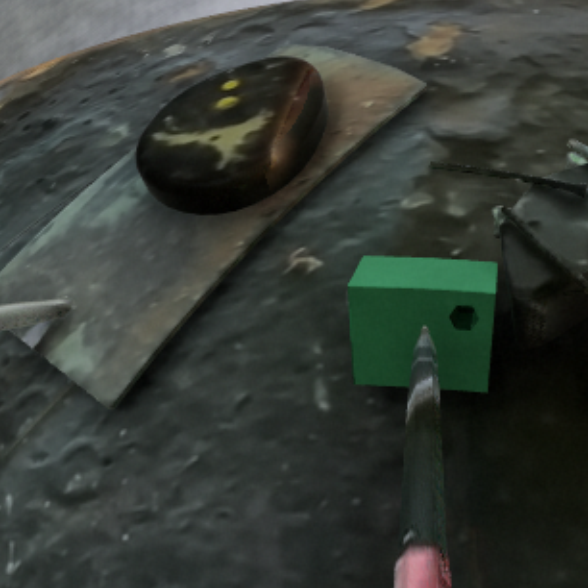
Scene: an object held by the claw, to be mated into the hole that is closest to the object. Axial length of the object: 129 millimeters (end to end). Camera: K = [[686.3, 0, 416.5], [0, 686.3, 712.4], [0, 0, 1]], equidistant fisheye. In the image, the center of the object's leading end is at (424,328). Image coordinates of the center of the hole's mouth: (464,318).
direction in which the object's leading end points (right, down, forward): [0.01, -0.85, 0.53]
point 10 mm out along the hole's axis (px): (461,334)
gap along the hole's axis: 16.2 mm
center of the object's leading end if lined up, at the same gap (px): (460,345)
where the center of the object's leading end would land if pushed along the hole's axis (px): (431,302)
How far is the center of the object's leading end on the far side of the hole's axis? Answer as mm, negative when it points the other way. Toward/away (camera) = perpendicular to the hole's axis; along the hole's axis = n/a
-2.9
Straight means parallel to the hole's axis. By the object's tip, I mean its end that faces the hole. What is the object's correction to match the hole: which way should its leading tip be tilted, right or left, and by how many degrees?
Right, 6 degrees
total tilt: 6 deg
